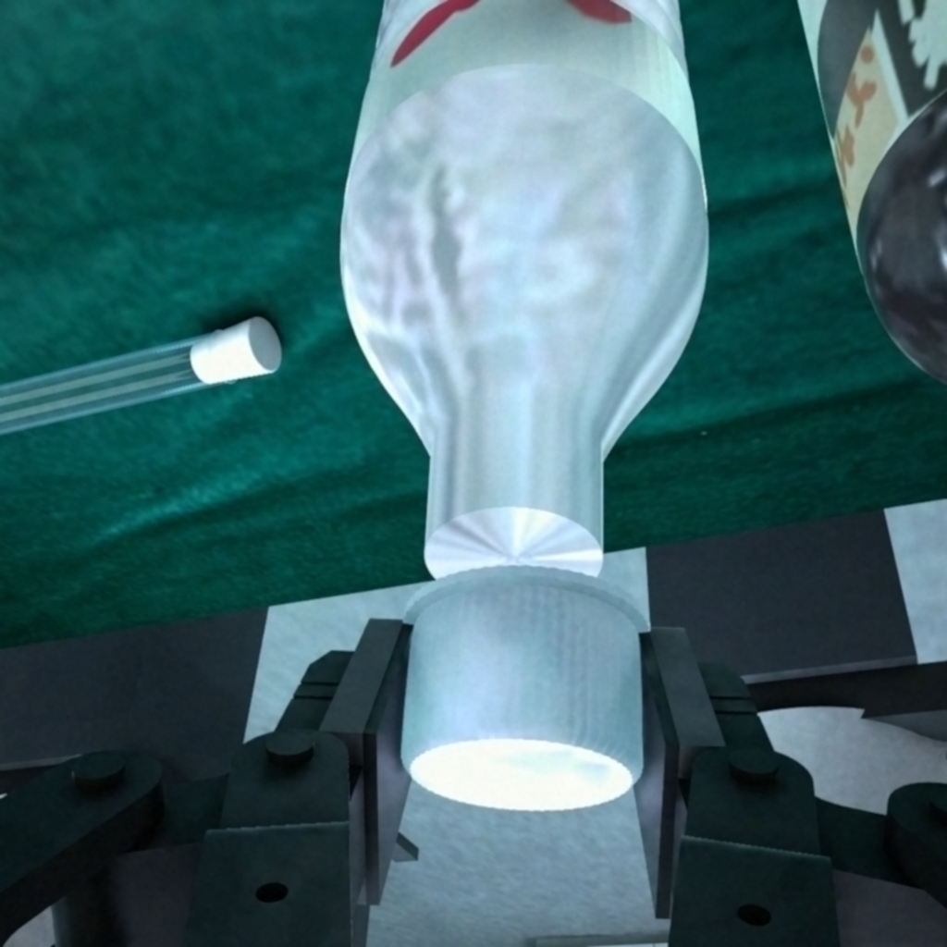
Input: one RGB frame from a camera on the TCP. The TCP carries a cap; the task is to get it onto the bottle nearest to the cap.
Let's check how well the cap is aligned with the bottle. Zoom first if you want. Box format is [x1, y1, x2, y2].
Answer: [310, 440, 700, 830]
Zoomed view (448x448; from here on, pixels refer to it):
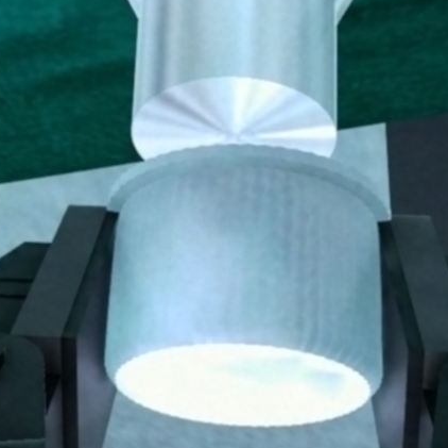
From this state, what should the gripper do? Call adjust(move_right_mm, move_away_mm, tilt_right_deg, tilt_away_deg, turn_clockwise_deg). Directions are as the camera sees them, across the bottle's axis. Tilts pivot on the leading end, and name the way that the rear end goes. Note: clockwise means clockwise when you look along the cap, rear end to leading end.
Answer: adjust(-2.0, -1.2, 1, -4, 0)
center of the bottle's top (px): [233, 138]
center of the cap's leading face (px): [248, 211]
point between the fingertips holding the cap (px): [245, 303]
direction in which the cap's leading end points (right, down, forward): [0.06, -0.83, 0.55]
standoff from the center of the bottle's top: 10 mm
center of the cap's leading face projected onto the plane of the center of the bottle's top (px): [249, 144]
